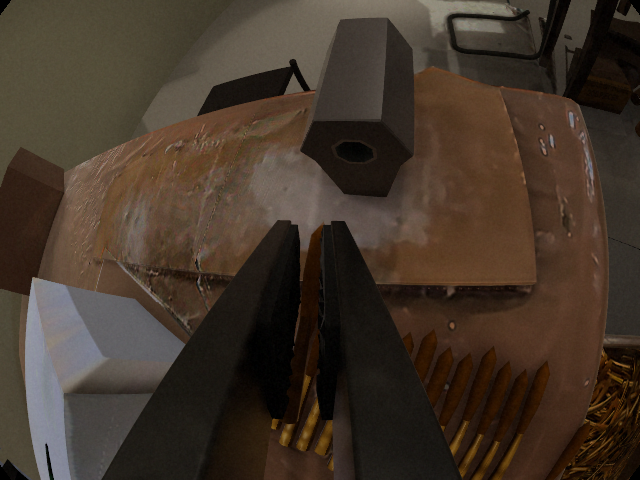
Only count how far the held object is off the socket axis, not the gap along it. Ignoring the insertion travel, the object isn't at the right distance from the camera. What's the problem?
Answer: It's too far from the camera.

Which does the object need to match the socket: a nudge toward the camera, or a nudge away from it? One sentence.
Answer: It needs a nudge toward the camera.

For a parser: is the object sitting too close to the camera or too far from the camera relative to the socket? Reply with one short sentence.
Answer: It is too far from the camera.

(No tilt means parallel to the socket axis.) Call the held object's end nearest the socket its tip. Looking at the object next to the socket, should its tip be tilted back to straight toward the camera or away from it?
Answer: Its tip should be tilted back away from the camera.

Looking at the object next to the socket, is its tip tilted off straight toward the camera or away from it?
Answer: Its tip is tilted off toward the camera.

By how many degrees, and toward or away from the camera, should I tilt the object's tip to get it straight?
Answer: 4 degrees, away from the camera.

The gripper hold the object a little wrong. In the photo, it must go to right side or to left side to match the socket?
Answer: Right side

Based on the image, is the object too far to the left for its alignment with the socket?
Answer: Yes

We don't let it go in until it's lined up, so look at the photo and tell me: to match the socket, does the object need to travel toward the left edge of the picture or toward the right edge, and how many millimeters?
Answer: Toward the right edge, 5.9 mm
